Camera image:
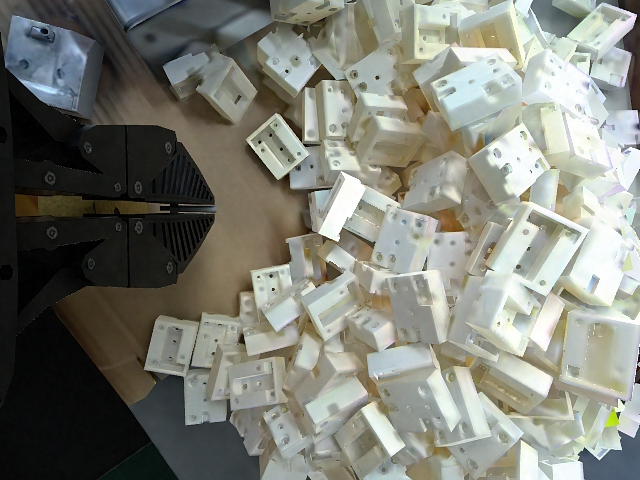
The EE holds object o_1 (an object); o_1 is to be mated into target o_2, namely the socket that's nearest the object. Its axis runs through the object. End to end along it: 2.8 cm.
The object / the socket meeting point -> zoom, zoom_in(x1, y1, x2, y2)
zoom_in(100, 130, 250, 280)
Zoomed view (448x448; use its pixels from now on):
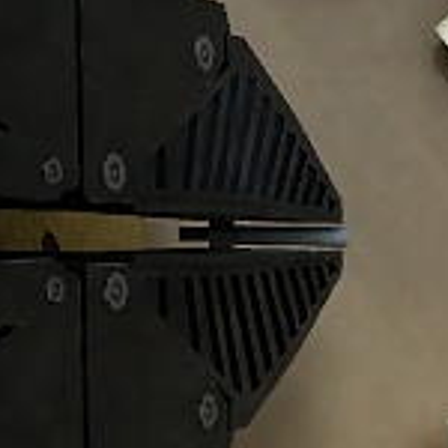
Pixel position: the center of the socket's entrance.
(53, 255)
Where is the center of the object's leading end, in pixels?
(179, 233)
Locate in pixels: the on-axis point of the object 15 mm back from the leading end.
(270, 236)
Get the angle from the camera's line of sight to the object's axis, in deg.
84
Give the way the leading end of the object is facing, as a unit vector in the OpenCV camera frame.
[-0.96, -0.01, -0.29]
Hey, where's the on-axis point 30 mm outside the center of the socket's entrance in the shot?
(231, 228)
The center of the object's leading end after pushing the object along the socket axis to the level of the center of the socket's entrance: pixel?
(45, 253)
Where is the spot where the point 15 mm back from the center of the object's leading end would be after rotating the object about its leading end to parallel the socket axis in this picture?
(268, 220)
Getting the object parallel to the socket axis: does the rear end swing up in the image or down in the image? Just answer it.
up
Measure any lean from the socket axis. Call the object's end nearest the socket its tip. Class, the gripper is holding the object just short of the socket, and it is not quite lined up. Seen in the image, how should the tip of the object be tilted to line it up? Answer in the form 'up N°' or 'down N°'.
down 11°
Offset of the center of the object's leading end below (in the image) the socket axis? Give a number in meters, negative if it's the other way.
-0.0005
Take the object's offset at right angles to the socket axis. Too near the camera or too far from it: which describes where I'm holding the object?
Too near the camera.
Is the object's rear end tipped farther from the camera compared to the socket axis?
yes
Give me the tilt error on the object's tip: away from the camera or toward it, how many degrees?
Toward the camera, 7°
